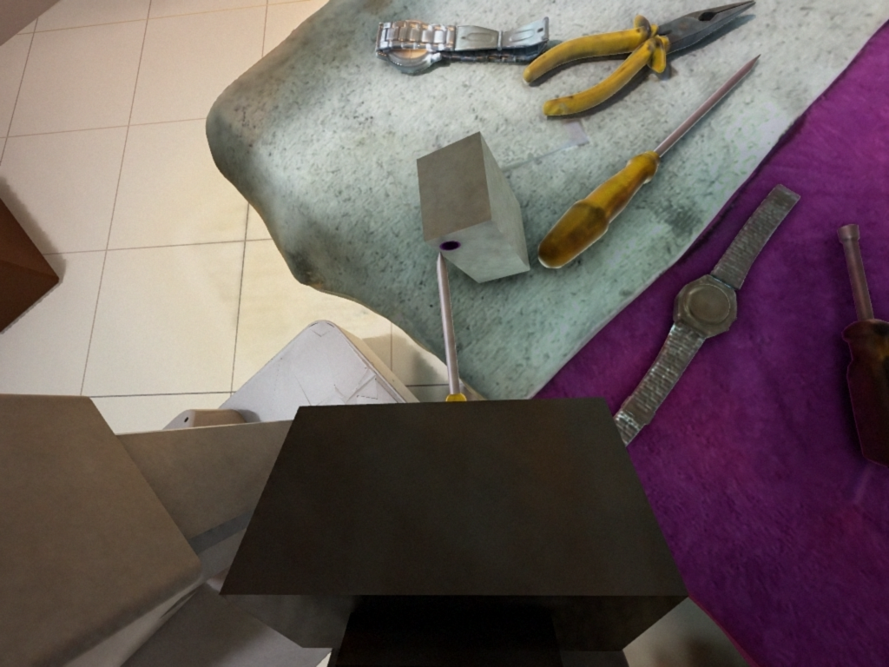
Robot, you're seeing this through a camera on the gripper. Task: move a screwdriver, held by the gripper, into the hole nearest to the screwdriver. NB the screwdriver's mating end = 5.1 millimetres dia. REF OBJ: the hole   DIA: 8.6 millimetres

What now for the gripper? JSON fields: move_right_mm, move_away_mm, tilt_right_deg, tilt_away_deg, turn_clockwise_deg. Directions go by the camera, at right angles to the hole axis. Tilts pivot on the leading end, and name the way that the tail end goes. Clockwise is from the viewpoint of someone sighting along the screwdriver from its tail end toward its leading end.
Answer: {"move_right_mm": 5.2, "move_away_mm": -1.7, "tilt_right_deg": 0, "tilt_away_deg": -7, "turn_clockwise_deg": 0}
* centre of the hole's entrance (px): (450, 245)
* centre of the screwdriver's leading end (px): (440, 252)
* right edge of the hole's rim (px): (458, 244)
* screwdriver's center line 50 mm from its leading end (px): (450, 352)
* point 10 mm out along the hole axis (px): (452, 264)
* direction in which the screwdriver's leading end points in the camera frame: [-0.10, -0.99, 0.08]
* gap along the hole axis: 1.8 mm
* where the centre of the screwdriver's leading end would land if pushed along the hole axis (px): (439, 248)
